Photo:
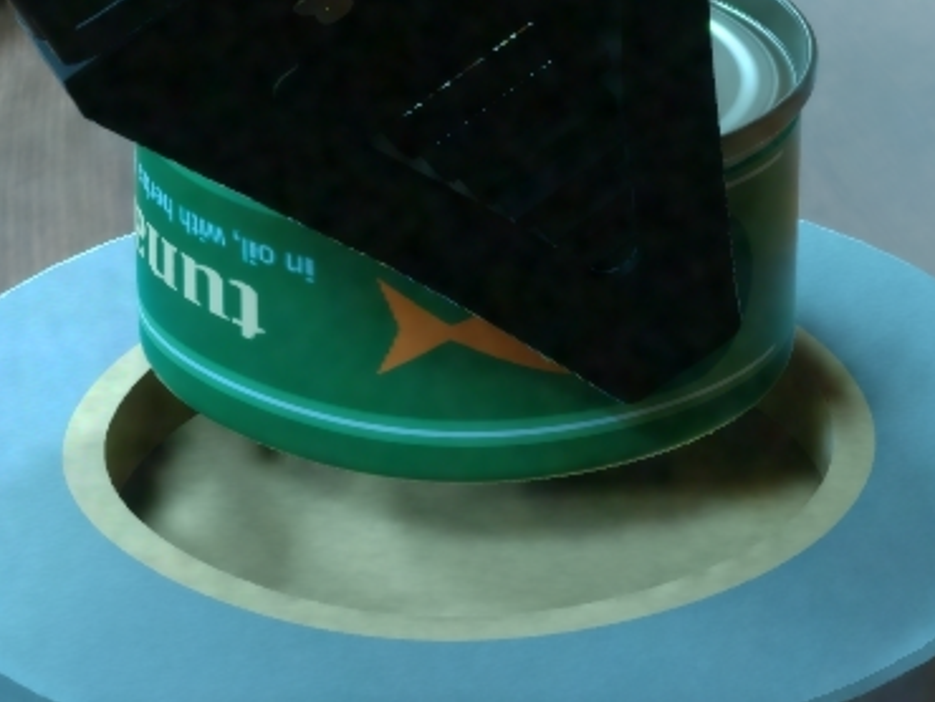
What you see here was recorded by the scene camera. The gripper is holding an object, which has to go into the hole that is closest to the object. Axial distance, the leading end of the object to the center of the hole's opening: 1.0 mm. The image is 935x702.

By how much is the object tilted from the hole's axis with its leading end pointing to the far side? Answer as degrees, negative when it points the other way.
-1
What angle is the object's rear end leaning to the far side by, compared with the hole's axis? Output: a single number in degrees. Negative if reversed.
+1
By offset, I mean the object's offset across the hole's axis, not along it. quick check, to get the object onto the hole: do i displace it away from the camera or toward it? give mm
toward the camera, 19 mm
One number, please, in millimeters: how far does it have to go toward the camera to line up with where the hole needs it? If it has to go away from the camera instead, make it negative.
+19 mm
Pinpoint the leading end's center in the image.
(468, 335)
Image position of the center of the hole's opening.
(470, 425)
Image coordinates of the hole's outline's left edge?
(105, 433)
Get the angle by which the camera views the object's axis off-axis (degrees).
63
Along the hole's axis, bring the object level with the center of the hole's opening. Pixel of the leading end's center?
(468, 343)
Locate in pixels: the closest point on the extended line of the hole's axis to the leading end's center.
(470, 416)
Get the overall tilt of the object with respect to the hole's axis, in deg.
2
